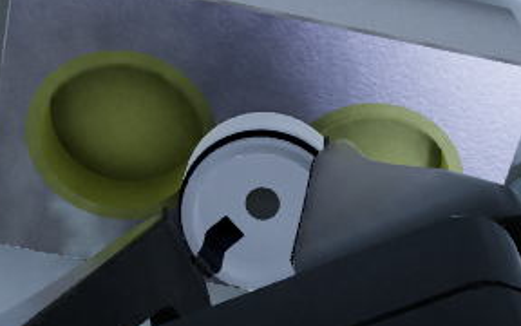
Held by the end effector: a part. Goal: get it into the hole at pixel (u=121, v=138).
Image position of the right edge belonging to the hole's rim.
(202, 148)
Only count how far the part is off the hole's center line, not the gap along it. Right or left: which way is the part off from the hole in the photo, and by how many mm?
Right, 25.3 mm
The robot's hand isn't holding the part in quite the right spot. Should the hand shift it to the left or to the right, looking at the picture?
It should shift it to the left.
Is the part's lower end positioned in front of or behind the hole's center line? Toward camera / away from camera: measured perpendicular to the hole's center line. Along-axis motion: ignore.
Behind
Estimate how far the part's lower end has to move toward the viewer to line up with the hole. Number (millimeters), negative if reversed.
2.9
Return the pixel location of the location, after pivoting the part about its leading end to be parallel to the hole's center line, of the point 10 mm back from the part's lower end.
(264, 221)
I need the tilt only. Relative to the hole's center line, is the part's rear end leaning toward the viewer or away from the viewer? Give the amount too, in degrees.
10 degrees toward
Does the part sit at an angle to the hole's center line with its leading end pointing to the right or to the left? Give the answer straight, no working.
Right
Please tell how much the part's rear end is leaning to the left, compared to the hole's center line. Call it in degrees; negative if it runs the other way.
4
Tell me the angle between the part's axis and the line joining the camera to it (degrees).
21
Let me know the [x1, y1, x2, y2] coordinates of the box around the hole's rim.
[39, 63, 202, 207]
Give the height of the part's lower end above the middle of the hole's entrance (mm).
5.4
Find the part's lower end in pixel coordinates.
(264, 188)
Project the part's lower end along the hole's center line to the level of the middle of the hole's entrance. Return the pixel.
(264, 171)
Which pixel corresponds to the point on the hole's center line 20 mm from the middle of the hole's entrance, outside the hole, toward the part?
(103, 200)
